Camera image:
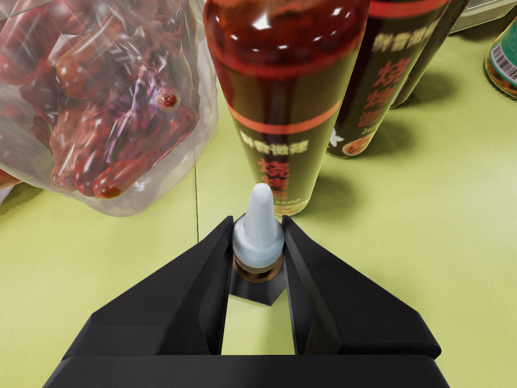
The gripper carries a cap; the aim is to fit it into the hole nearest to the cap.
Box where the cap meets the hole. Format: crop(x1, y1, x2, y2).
crop(210, 180, 350, 320)
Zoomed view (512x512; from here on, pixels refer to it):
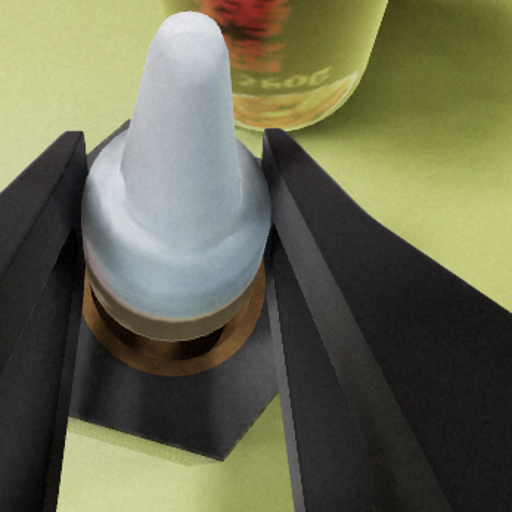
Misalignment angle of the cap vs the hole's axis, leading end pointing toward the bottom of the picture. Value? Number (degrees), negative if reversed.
5
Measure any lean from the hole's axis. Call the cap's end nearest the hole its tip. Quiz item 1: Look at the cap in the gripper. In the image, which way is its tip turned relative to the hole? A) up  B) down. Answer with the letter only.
B
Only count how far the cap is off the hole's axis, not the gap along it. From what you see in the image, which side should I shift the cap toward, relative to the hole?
The right
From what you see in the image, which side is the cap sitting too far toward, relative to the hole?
The left
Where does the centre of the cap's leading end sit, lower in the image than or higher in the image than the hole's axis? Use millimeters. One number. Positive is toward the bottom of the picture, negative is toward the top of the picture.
-0.3
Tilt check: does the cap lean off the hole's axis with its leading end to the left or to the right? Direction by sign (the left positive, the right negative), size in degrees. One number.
-8
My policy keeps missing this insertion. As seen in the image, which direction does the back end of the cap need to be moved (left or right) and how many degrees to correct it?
Right, 8 degrees
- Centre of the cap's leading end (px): (172, 252)
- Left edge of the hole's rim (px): (88, 268)
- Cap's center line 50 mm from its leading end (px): (188, 83)
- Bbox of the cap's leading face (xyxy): [85, 174, 258, 343]
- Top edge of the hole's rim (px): (172, 192)
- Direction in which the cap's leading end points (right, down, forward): [-0.04, 0.58, 0.81]
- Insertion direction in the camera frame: [-0.17, 0.50, 0.85]
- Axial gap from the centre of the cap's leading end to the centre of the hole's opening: 10.7 mm
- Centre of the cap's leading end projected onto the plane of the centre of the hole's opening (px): (162, 269)
